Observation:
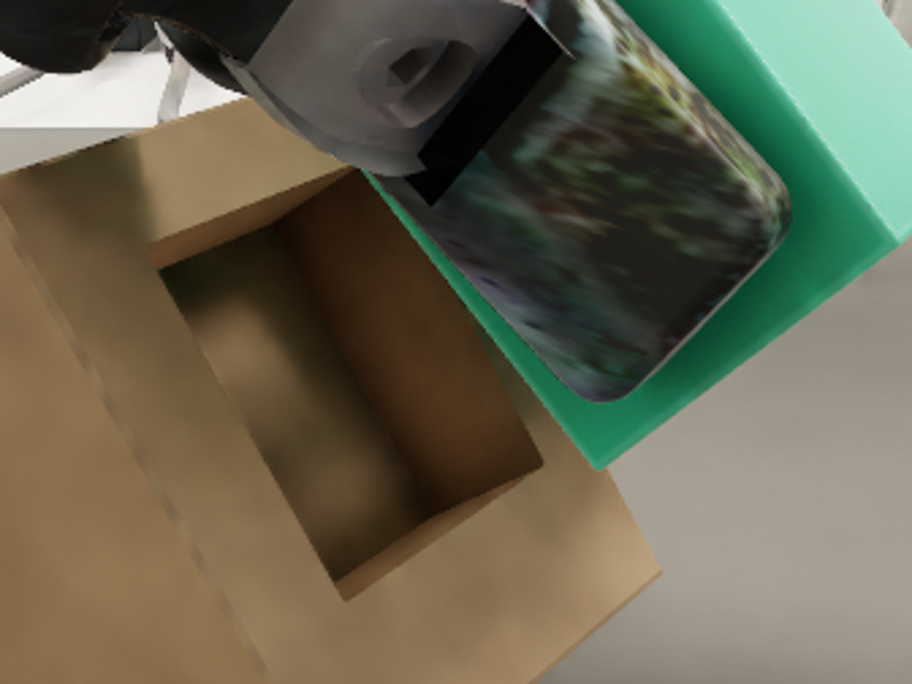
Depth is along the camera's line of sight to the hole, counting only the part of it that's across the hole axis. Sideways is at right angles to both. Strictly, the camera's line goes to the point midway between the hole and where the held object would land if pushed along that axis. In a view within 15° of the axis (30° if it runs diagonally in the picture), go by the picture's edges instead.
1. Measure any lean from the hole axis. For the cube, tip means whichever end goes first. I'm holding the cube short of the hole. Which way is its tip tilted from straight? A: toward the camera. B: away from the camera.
A
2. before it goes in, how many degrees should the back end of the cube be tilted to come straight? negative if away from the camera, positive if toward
+7°
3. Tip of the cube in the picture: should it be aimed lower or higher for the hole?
higher
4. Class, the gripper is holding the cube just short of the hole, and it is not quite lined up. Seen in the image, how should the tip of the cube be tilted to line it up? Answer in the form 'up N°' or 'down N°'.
up 10°
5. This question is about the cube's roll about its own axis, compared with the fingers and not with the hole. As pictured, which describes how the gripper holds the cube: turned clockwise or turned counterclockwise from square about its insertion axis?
It's held turned counterclockwise from square.
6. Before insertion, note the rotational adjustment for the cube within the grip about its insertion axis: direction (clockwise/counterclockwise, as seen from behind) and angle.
Clockwise, 2°
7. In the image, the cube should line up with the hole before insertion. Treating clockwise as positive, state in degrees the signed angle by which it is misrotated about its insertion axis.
-2°
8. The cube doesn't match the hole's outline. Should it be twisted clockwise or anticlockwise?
clockwise
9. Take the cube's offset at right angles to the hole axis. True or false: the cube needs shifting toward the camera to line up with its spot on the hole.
True
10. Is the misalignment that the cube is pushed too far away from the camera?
Yes
